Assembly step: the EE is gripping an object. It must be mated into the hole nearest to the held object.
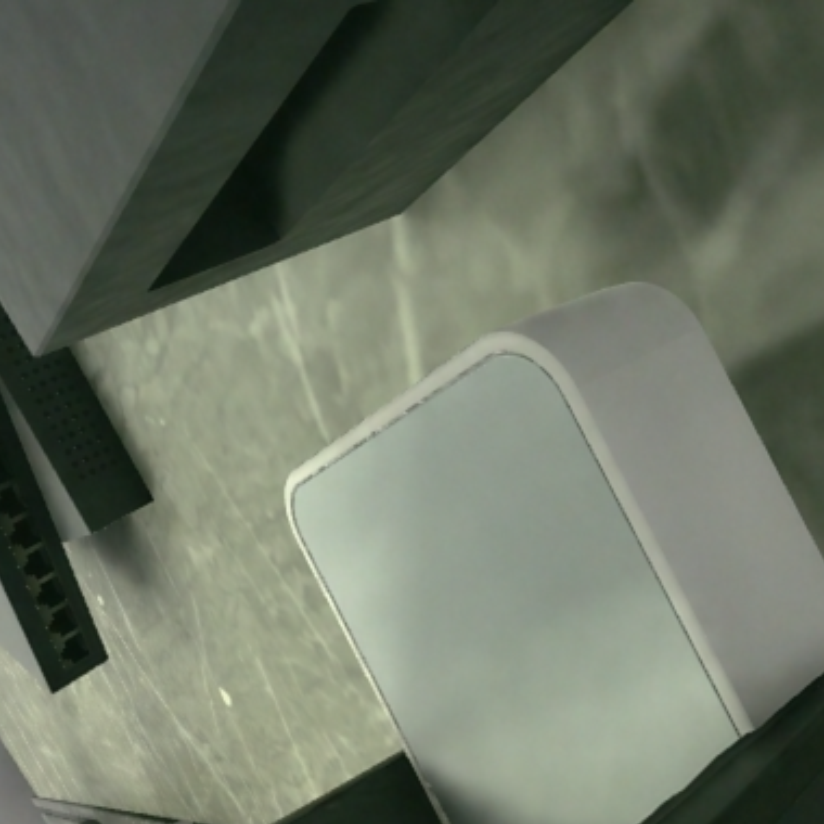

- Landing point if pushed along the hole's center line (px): (306, 156)
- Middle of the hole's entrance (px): (305, 158)
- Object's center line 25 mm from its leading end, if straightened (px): (531, 549)
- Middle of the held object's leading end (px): (437, 385)
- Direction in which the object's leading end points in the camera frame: [-0.46, -0.89, 0.01]
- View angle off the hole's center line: 75°
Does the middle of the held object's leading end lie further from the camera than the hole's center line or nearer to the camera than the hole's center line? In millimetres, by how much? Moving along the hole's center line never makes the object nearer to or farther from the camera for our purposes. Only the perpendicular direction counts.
0 mm
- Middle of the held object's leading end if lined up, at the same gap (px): (436, 385)
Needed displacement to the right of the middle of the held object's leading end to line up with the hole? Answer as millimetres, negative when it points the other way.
0
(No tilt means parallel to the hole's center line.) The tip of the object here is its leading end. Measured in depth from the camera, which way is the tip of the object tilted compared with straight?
Away from the camera
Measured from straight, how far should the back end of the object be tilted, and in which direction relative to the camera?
5°, away from the camera
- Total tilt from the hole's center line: 5°
